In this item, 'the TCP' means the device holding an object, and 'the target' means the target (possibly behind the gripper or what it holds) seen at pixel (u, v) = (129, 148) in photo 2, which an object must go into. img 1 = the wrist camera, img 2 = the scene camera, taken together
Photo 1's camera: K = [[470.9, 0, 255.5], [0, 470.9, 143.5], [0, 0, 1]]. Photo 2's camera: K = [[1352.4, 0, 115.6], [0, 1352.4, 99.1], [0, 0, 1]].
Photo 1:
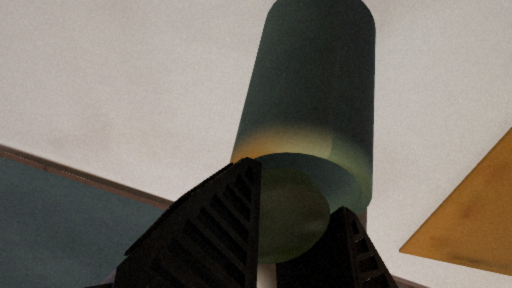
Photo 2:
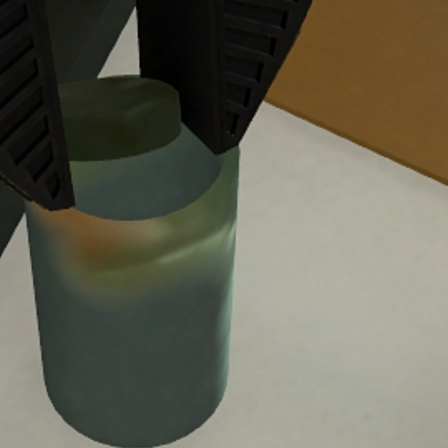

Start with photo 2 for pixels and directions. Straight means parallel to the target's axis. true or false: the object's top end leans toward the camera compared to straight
false
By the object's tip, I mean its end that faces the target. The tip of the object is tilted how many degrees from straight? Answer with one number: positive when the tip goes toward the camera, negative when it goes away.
+28.6°
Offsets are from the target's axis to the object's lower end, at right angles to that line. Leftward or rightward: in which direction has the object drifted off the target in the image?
Leftward
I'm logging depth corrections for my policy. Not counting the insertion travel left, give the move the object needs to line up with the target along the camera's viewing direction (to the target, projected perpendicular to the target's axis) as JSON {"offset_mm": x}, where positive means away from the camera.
{"offset_mm": 4.1}
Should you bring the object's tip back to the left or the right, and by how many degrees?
The left, 3.0°
